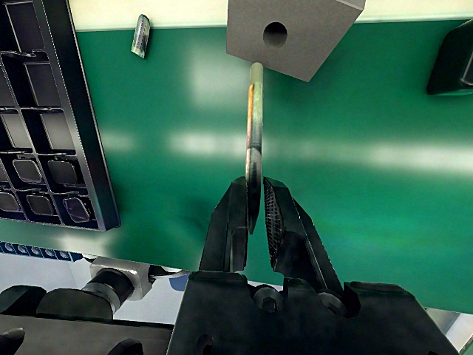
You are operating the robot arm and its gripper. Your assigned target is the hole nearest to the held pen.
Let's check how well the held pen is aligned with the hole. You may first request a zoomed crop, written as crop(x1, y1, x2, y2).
crop(180, 0, 320, 140)
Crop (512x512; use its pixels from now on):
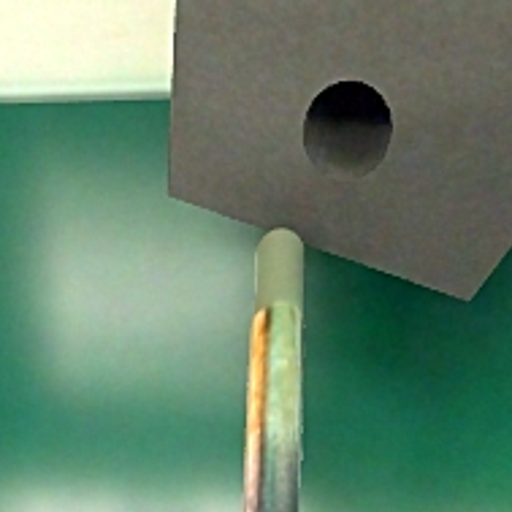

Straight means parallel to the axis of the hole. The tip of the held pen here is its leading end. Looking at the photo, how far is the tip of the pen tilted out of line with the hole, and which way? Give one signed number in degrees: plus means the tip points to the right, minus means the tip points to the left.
-13°

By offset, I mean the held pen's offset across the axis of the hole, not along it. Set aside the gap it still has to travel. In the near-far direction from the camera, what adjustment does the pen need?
Move it nearer the camera.
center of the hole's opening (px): [346, 134]
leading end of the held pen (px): [280, 246]
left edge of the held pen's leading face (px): [256, 243]
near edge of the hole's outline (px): [363, 82]

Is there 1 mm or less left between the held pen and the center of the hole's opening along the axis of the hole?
no
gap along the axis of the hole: 7.0 mm
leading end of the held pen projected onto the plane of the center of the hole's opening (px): [288, 218]
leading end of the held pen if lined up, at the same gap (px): [337, 167]
